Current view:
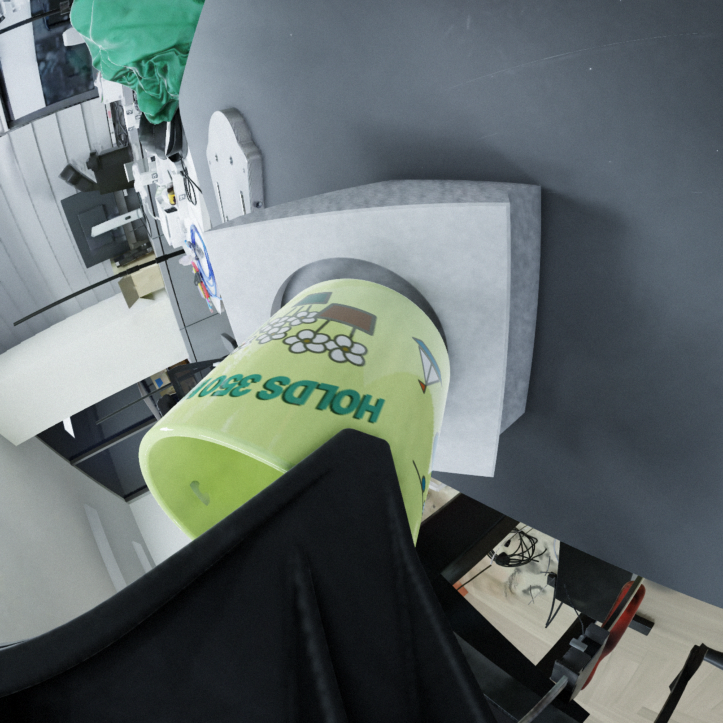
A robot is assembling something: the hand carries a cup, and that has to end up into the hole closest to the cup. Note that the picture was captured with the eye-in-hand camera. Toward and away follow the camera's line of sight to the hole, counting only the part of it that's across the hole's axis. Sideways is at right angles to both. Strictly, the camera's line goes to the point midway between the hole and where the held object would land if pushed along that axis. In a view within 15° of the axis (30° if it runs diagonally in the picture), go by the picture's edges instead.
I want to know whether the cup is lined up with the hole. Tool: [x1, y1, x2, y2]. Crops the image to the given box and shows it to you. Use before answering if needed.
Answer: [220, 220, 610, 610]
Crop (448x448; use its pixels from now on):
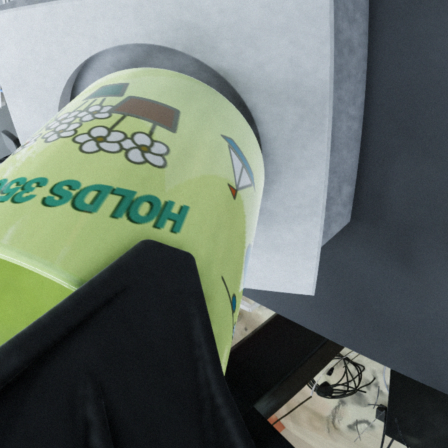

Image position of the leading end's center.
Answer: (159, 165)

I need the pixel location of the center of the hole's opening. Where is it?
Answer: (152, 148)

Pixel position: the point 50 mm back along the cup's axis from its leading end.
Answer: (111, 250)

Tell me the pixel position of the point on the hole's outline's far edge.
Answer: (114, 210)

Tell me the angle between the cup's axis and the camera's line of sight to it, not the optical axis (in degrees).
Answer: 37°

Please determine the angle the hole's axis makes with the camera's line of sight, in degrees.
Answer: 39°

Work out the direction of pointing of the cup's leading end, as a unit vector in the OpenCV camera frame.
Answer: [0.29, -0.52, 0.80]

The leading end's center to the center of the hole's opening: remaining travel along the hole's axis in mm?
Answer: 6.1 mm

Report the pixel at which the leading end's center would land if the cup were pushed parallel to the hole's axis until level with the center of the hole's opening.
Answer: (164, 157)

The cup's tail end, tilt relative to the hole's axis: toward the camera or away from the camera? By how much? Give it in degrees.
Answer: Toward, 3°

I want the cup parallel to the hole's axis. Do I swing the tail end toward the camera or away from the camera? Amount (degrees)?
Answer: Away, 3°
